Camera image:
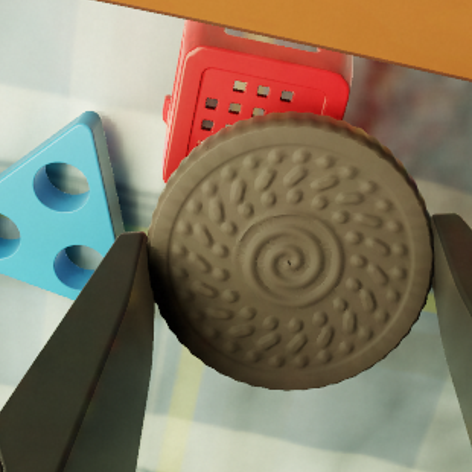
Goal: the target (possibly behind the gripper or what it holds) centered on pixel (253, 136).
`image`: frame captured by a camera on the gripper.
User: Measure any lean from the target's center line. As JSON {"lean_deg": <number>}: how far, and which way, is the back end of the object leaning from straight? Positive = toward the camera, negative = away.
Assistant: {"lean_deg": 9}

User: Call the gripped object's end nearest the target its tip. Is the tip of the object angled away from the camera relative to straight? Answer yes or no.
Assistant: yes

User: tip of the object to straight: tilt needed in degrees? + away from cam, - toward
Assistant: -9°

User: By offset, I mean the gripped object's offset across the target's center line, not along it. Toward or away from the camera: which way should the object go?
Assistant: Toward the camera

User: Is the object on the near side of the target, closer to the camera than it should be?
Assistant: No

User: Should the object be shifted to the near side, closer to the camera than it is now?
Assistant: Yes

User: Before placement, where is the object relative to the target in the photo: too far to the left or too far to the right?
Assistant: It's too far to the right.
